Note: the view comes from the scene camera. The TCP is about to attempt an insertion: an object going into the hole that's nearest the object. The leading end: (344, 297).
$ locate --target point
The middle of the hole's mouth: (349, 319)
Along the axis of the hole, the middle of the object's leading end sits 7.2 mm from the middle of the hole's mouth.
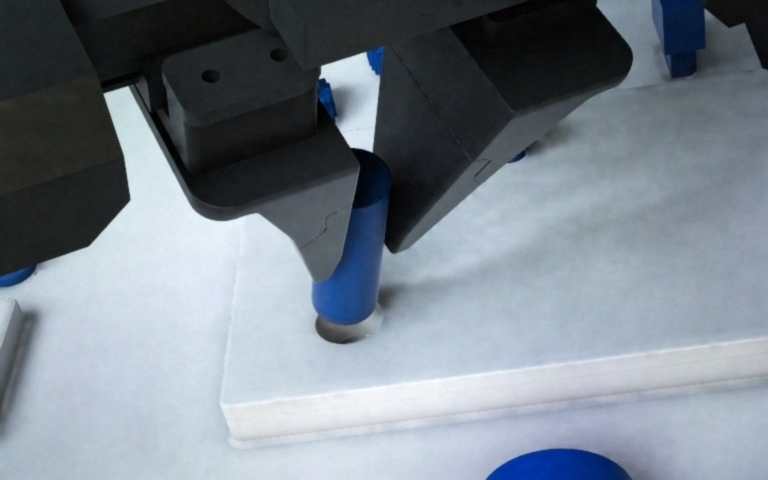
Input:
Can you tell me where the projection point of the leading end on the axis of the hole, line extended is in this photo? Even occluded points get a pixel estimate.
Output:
(343, 297)

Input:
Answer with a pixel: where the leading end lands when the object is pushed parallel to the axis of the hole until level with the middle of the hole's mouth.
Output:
(350, 319)

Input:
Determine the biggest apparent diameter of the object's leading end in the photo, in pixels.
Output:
66 px

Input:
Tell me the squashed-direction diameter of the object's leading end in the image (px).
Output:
56 px

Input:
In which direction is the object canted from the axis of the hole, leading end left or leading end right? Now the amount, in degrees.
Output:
Left, 10°

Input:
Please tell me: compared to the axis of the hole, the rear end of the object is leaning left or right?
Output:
Right

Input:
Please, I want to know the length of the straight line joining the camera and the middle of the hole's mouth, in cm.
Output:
33.3 cm

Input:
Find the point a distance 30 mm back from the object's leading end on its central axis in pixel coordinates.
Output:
(349, 228)

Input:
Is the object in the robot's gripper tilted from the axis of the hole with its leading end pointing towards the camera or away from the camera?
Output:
Away

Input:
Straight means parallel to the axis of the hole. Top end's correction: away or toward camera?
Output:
away
